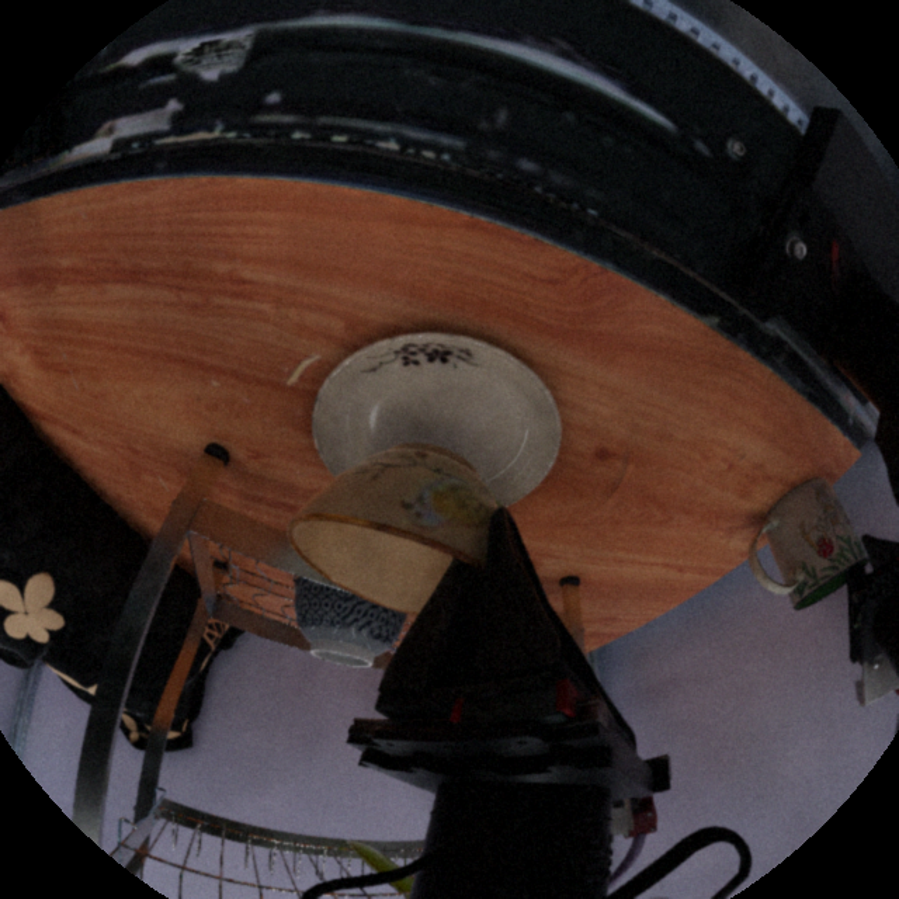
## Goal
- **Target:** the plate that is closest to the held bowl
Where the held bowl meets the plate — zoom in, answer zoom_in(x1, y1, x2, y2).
zoom_in(190, 140, 690, 640)
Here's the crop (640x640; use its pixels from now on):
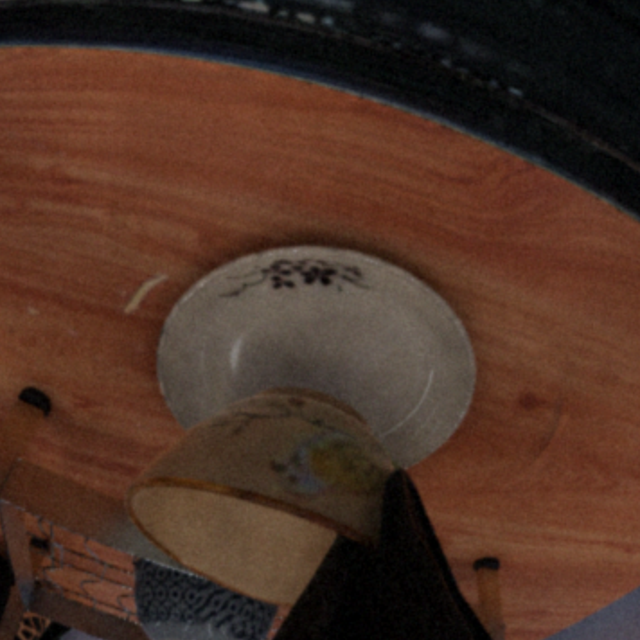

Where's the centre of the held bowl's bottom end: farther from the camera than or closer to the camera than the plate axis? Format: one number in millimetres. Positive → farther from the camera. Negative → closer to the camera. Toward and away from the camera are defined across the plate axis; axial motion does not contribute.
0.4

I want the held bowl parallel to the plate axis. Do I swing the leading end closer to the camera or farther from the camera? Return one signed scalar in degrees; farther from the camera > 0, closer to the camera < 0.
5.1

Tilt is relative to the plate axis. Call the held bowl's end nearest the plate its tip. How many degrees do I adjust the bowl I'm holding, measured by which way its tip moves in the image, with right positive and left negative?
-9.9°

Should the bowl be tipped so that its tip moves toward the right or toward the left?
Its tip should move toward the left.
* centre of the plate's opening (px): [316, 394]
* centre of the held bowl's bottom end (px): [308, 432]
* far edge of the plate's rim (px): [306, 481]
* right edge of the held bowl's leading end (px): [374, 448]
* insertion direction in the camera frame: [0.05, -0.70, 0.71]
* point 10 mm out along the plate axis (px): [314, 409]
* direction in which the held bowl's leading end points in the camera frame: [0.23, -0.73, 0.64]
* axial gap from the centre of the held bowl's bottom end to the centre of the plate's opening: 23.6 mm
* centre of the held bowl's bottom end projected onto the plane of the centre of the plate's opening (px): [312, 394]
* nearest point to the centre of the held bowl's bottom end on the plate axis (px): [312, 432]
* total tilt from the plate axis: 11.1°
